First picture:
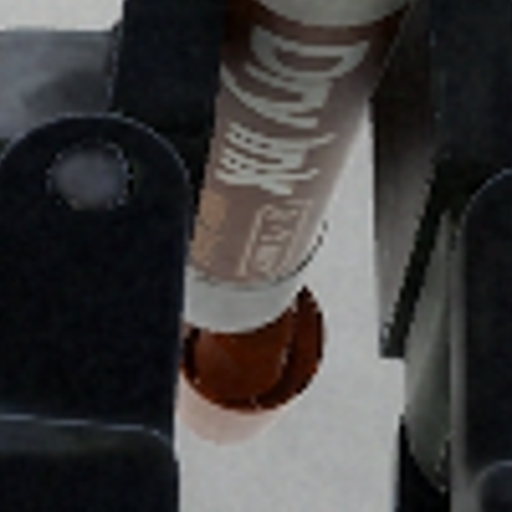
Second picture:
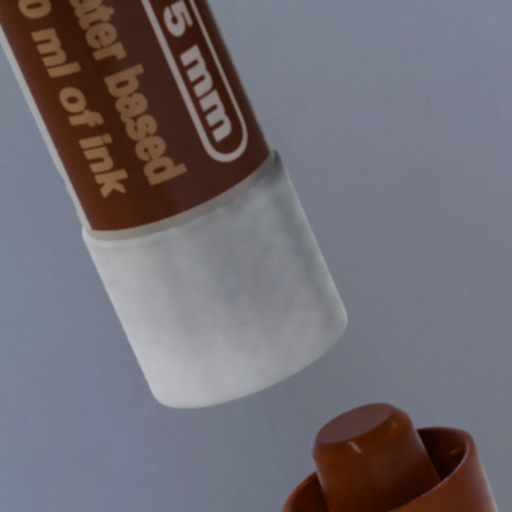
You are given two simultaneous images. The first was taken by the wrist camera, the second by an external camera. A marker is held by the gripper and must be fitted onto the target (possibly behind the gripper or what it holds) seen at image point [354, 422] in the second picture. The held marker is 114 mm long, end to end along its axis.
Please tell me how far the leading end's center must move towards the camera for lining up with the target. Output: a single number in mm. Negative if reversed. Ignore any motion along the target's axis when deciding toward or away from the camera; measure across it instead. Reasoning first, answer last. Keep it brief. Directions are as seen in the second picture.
The second picture: leading end at [251, 357], target at [354, 422]
The first picture: leading end at [227, 253], target at [254, 320]
Let g be the gap along the axis, d the offset away from the second picture's camera, and s the offset to the right in the second picture
s ≈ -5.9 mm
In the second picture it looks 8.7 mm out along the axis: 0.94 g + 0.35 d = 8.7
In the first picture it looks 5.6 mm out along the axis: 0.3 g + 0.95 d - 0.13 s = 5.6
Solving: g = 8.3 mm, d = 2.5 mm
Final answer: 2.5
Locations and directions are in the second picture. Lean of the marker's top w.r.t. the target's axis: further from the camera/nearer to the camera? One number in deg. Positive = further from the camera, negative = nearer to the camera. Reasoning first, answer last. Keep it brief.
Leading end at [251, 357]
30 mm back along its center line: [116, 46]
If it were straight, that would be at [116, 44]
The difference has a component of 1.1 px nearer to the camera
At about 2.88 px/mm, that's 1.1 / 2.88 = 0.4 mm
Its top leans asin(0.4 / 30) = 1° that way, so its leading end points further from the camera
Final answer: -1
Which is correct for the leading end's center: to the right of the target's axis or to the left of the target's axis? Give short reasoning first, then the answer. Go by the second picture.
Leading end at [251, 357], target at [354, 422]
Gap along the axis ≈ 8.4 mm
Pushed straight on, it lands at [287, 440]
Its miss has a component of 68.2 px to the left
Scale that way ≈ 11.58 px/mm
Offset = 68.2 / 11.58 = 5.9 mm
Final answer: Left
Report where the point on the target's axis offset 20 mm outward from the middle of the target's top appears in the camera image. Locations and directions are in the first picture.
[276, 265]
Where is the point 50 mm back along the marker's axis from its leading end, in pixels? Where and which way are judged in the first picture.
[280, 80]
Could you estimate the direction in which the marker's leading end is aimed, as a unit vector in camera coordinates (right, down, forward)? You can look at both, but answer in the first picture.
[-0.18, 0.49, 0.86]
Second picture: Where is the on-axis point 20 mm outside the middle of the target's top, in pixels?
[268, 219]
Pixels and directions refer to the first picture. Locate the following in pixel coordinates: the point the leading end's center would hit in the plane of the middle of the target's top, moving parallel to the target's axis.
[220, 276]
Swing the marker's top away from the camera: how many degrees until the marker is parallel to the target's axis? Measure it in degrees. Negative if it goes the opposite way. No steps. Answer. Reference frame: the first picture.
1
